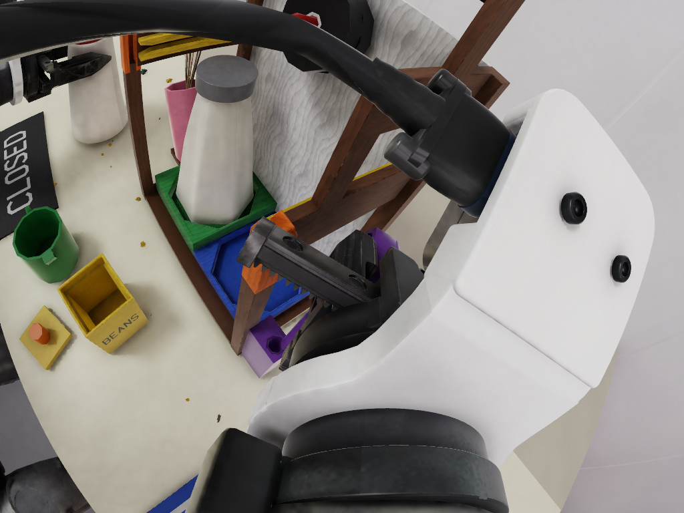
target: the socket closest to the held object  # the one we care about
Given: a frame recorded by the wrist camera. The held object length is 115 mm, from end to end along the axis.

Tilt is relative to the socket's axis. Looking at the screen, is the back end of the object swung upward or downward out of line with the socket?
upward
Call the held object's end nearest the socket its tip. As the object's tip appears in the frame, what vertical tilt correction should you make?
Tip tilted up
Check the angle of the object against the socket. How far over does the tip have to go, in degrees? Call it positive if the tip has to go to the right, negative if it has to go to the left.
+11.7°
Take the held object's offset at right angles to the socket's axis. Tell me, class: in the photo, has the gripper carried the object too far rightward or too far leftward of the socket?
It has carried it too far rightward.
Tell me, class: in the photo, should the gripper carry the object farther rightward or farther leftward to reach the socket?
It should carry it farther leftward.
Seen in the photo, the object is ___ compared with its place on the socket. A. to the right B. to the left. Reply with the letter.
A
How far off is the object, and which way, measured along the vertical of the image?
1.3 mm toward the bottom
